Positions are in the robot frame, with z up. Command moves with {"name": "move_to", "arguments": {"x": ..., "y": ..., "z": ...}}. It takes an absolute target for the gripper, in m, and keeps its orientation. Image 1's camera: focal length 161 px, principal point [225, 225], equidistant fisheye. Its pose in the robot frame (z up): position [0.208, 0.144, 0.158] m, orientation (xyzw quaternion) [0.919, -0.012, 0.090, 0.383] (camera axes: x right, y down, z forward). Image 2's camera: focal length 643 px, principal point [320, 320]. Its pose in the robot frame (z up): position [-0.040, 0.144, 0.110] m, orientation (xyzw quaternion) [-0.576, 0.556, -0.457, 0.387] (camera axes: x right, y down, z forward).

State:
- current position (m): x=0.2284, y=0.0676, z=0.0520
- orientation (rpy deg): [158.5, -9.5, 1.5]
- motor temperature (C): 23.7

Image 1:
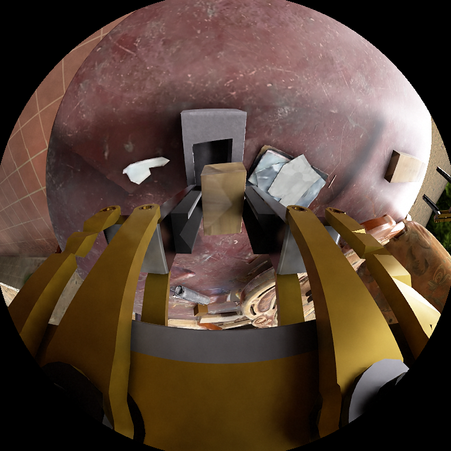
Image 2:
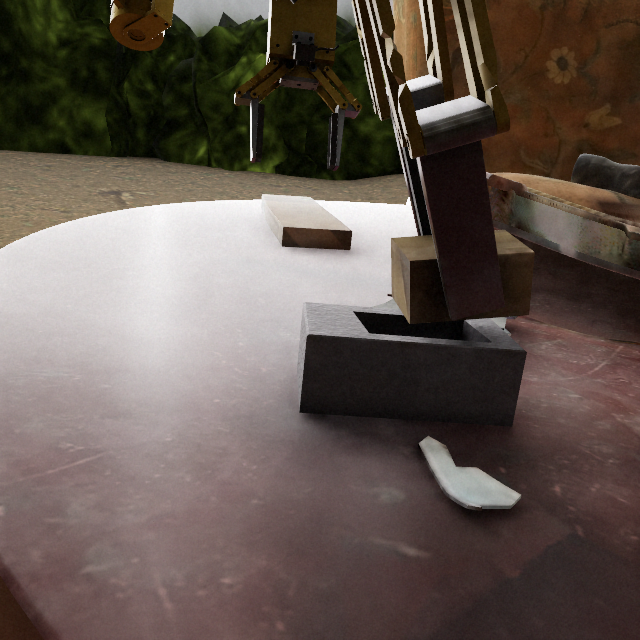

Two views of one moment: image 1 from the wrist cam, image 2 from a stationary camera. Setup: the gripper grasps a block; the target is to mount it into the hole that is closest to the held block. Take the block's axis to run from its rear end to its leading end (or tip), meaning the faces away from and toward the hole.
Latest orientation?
[158.5, -9.5, 1.5]
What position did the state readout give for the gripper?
x=0.2284, y=0.0676, z=0.0520
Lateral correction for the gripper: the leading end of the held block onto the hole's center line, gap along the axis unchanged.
{"name": "move_to", "arguments": {"x": 0.2207, "y": 0.0845, "z": 0.0520}}
